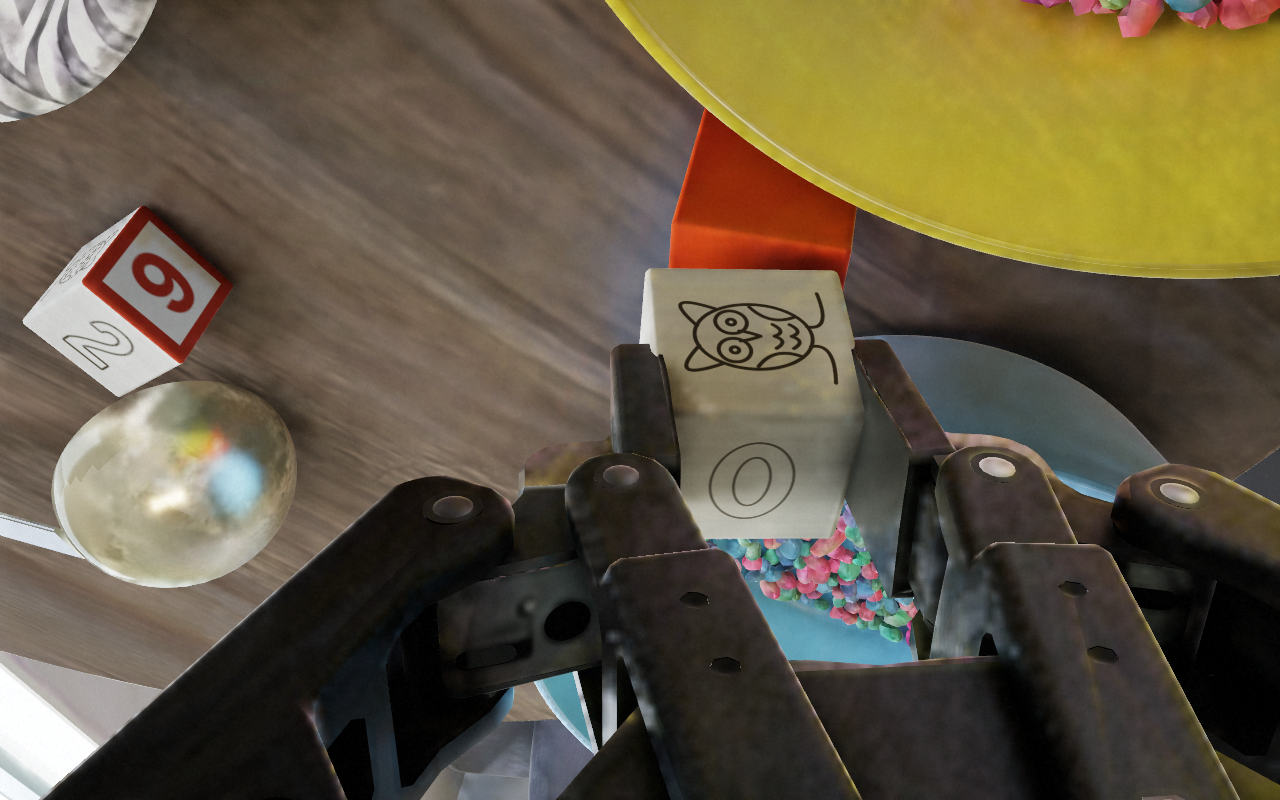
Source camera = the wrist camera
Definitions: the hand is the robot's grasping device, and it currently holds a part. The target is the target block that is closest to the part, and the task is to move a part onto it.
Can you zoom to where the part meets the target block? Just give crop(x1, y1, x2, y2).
crop(520, 80, 920, 480)
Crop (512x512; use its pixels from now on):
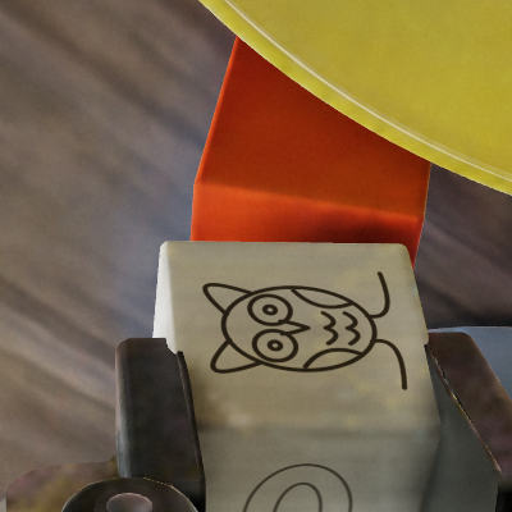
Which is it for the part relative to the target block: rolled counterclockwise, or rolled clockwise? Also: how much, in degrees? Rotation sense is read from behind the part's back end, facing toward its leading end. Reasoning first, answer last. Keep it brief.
Across its leading end, its midline runs from (152, 326) to (386, 328)
Matched to the target block, that would run from (152, 328) to (387, 326)
So it's rolled about 1° clockwise
Answer: Clockwise, 1°
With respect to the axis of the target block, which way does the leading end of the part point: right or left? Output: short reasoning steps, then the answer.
Leading end at (270, 327)
20 mm back along its center line: (287, 448)
If it were straight, that would be at (246, 444)
The difference has a component of 41.4 px right
At about 8.58 px/mm, that's 41.4 / 8.58 = 4.8 mm
Its back end leans asin(4.8 / 20) = 14° that way, so its leading end points left
Answer: Left
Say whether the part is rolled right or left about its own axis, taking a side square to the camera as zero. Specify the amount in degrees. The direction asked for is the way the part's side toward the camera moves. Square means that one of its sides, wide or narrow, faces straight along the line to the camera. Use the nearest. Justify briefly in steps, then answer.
Across its leading end, its midline runs from (152, 326) to (386, 328)
Square to the camera, that would run from (154, 343) to (388, 310)
So it's rolled about 12° right
Answer: Right, 12°
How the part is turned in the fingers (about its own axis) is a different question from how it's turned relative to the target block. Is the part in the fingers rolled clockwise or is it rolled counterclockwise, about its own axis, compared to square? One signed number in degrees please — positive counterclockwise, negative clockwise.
-1
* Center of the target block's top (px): (295, 287)
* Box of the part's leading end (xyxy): [146, 236, 408, 406]
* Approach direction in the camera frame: [0.19, -0.72, 0.67]
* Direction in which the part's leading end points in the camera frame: [-0.05, -0.75, 0.66]
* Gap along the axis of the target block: 8.0 mm
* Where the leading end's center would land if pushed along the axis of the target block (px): (279, 284)
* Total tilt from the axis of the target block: 14°
